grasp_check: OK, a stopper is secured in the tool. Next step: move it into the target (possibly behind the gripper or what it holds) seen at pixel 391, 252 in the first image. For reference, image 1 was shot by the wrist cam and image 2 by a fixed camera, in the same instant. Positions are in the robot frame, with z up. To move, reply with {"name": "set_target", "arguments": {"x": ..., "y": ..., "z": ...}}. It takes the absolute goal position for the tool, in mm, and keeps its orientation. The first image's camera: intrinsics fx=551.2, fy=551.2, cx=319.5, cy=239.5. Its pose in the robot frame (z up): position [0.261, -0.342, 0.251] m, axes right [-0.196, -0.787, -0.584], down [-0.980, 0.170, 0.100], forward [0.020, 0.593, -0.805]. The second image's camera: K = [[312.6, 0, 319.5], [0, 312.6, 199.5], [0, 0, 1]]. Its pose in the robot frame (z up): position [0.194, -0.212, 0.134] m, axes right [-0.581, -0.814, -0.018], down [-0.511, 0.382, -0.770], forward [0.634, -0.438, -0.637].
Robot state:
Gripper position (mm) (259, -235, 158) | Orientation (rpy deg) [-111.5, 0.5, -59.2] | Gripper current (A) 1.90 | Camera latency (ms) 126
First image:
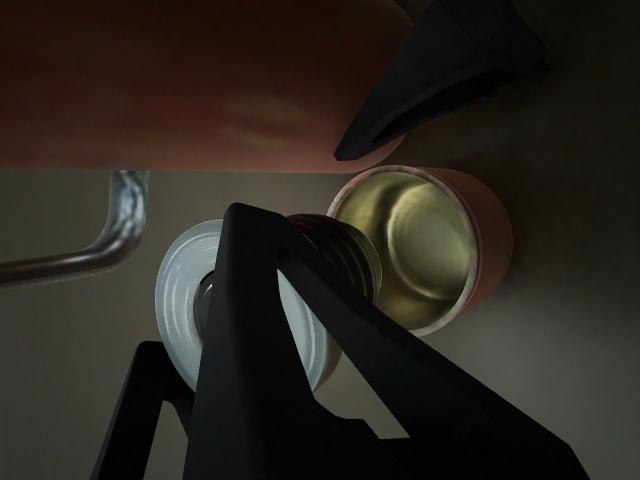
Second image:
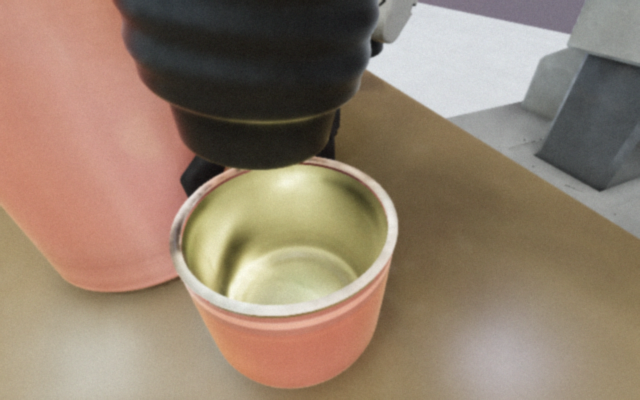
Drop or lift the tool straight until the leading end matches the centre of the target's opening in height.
{"name": "set_target", "arguments": {"x": 259, "y": -235, "z": 129}}
